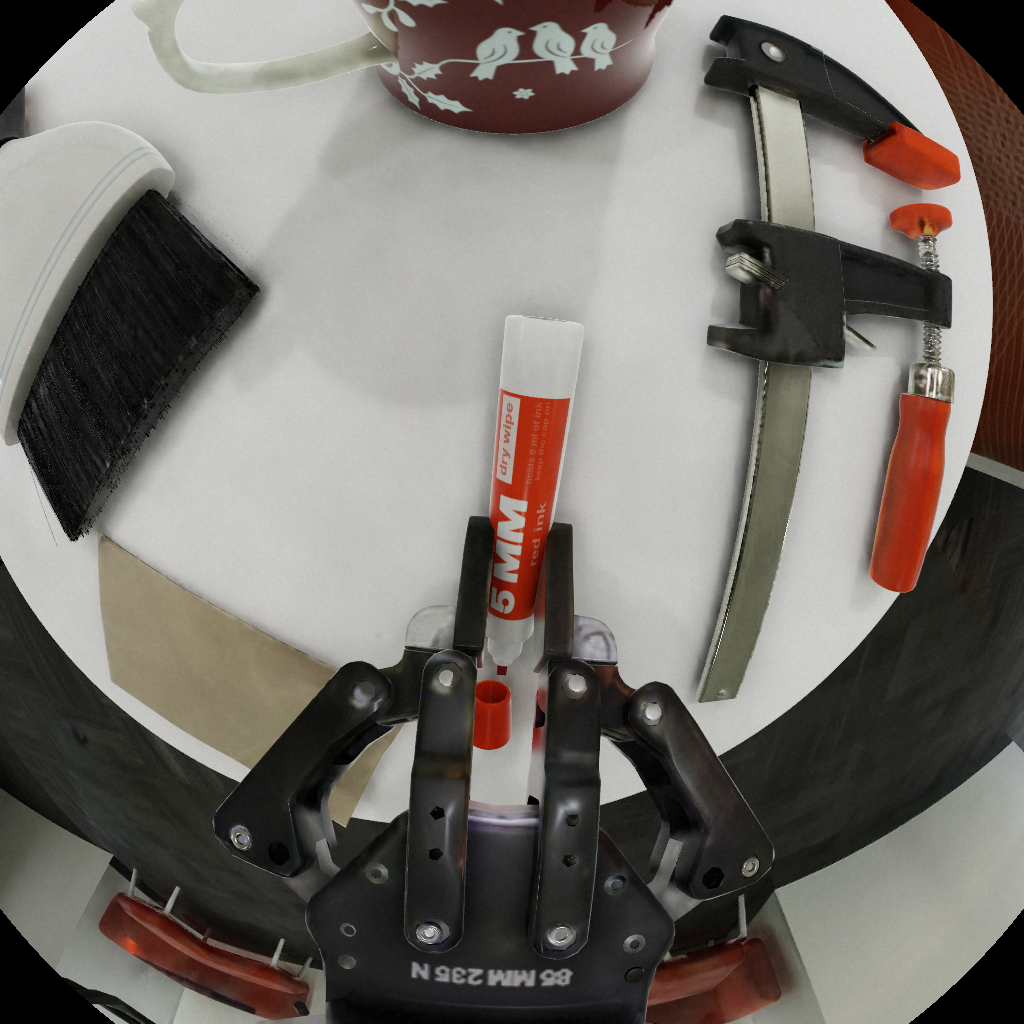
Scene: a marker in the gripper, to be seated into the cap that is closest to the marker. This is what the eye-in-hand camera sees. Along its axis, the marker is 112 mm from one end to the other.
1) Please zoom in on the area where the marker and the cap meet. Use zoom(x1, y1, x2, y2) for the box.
zoom(400, 580, 590, 770)
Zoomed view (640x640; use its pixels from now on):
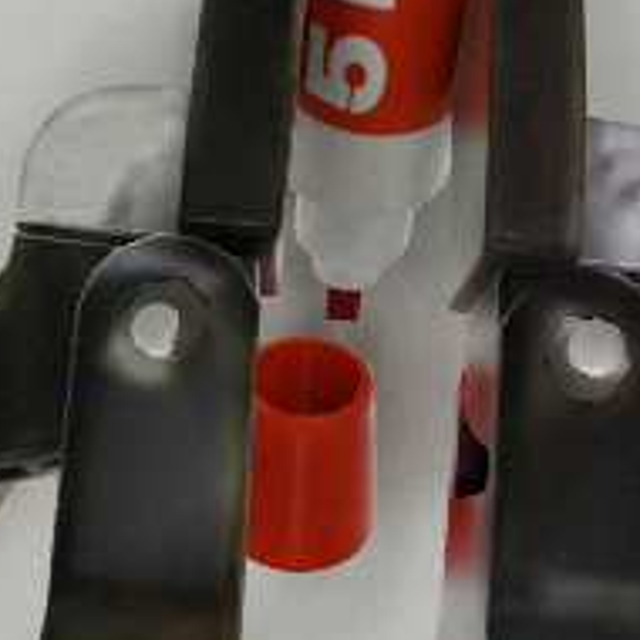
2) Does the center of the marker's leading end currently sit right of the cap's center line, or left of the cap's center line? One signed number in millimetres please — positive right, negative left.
3.2
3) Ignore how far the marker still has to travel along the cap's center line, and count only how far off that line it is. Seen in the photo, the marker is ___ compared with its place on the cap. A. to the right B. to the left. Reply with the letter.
A
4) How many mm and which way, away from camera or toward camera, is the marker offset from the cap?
3.5 mm toward the camera.
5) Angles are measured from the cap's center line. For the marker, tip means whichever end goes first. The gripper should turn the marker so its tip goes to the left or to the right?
So the tip goes to the right.
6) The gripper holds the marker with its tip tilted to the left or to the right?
The tip is tilted to the left.
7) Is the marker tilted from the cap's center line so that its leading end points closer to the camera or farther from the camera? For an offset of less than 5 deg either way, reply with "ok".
Farther
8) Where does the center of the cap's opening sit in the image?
(306, 378)
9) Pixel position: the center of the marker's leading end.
(342, 309)
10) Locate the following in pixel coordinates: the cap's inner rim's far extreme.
(309, 342)
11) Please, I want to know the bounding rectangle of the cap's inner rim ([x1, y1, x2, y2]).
[251, 342, 361, 416]
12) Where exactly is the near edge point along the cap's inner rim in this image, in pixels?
(302, 415)
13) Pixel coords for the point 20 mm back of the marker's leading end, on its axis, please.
(360, 169)
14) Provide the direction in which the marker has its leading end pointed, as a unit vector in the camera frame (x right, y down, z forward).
[-0.10, 0.88, 0.46]
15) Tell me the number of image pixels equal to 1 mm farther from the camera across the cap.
6.1
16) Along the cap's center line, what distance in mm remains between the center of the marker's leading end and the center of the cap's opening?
13.4 mm
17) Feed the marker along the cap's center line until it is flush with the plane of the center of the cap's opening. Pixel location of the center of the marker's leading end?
(334, 402)
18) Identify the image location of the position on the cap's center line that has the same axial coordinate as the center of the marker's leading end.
(312, 285)
